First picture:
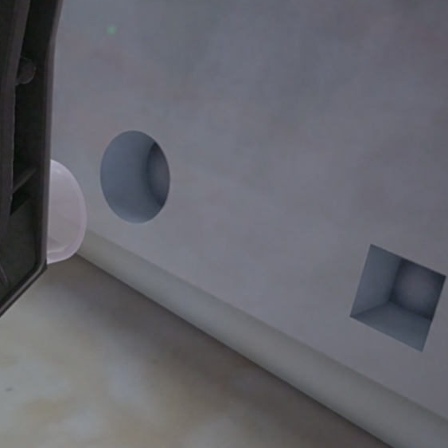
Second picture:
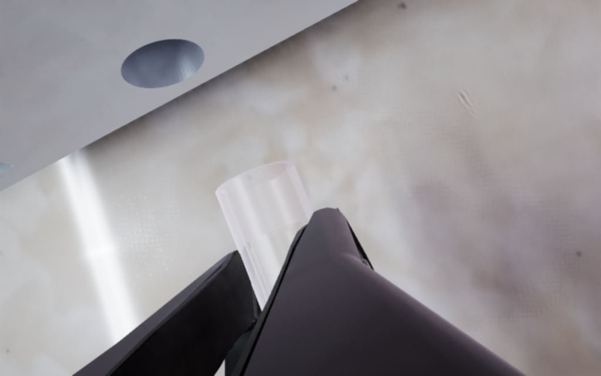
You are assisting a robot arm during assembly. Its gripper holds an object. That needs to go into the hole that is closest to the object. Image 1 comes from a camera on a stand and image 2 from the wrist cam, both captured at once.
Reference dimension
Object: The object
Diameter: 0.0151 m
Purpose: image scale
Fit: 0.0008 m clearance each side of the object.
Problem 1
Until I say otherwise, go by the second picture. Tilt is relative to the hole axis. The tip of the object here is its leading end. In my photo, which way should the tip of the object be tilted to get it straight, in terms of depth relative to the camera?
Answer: Away from the camera
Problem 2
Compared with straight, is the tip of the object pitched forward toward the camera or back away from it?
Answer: The tip is pitched forward toward the camera.
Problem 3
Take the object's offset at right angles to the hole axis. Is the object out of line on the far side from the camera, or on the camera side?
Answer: On the camera side, 4 mm.
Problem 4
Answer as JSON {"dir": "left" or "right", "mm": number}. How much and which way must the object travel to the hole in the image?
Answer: {"dir": "left", "mm": 9}
